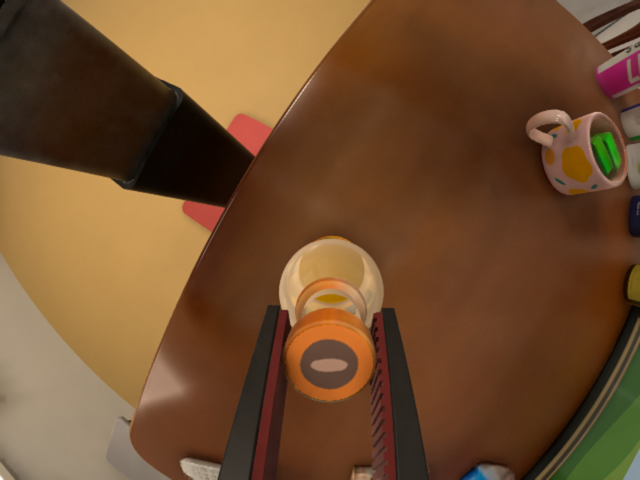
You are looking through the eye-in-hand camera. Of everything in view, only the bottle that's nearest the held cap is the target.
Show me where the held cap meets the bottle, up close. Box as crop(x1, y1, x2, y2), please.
crop(230, 240, 410, 420)
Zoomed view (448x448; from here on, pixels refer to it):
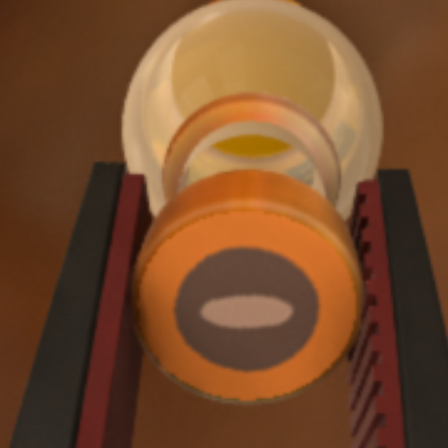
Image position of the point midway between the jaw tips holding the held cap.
(249, 228)
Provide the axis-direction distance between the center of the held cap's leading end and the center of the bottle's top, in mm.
28.8 mm
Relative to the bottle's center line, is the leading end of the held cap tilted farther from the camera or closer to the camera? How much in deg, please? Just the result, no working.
Closer, 1 degree
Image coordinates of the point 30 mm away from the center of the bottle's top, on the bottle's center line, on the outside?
(250, 247)
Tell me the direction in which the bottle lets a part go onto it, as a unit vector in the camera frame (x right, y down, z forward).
[0.04, -0.04, 1.00]
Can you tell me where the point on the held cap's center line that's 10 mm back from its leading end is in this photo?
(247, 299)
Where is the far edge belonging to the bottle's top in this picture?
(250, 269)
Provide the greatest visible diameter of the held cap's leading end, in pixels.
215 px
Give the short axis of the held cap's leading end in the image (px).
190 px
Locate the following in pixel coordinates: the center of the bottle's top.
(251, 188)
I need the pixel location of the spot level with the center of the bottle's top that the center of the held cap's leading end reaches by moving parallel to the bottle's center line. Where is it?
(249, 209)
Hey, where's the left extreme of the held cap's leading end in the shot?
(141, 266)
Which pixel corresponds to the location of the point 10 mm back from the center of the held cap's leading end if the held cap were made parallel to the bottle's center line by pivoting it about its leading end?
(248, 299)
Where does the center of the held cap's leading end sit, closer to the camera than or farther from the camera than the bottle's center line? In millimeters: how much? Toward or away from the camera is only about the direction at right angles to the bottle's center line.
Farther, 4.3 mm
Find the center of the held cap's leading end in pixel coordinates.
(248, 270)
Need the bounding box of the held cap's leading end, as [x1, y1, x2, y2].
[142, 169, 356, 360]
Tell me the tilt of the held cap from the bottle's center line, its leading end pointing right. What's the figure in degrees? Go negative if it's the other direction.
1
